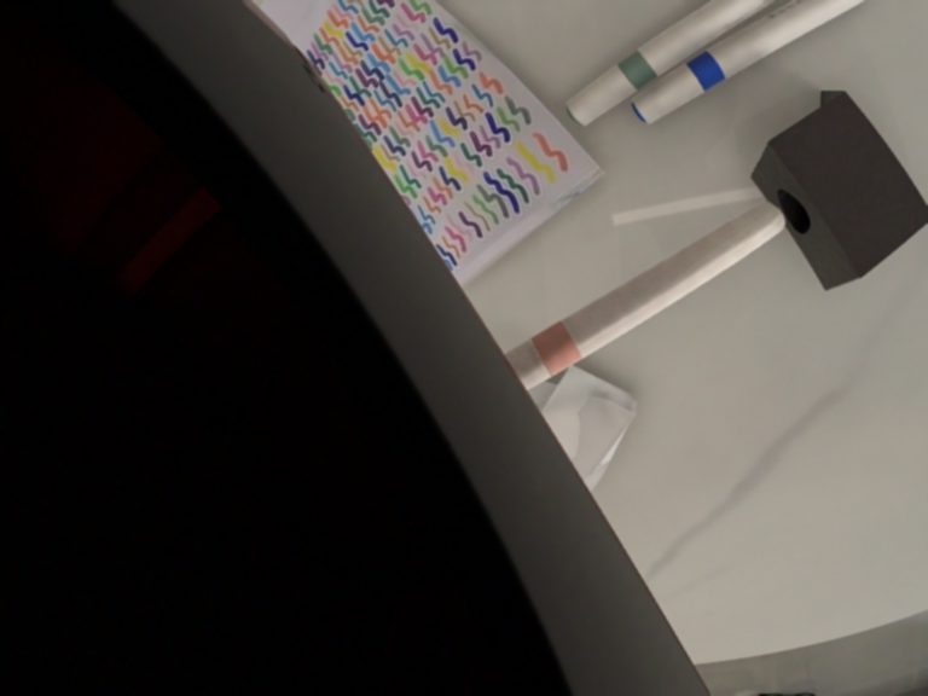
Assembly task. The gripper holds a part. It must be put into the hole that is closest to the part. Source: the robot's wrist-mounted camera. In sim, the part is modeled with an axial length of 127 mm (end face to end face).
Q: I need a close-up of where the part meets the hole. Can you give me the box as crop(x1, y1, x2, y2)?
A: crop(670, 100, 880, 310)
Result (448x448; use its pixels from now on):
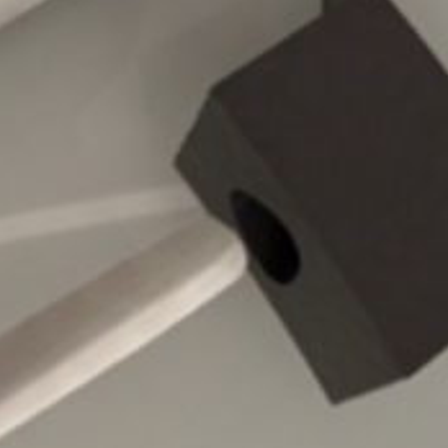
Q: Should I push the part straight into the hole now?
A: Not yet. Swing the part's back end 9.8° away from the viewer, pivoting on its leading end. Move the part 3.0 mm toward the bottom of the picture and 7.2 mm away from the viewer. Then slide it straight in.
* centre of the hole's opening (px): [265, 238]
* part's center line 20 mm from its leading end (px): [137, 301]
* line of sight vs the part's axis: 57.6°
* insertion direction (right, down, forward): [0.79, -0.52, -0.32]
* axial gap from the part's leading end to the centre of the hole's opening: 10.9 mm
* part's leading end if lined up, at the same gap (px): [221, 269]
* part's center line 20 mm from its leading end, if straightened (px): [133, 307]
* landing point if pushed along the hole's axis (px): [270, 213]
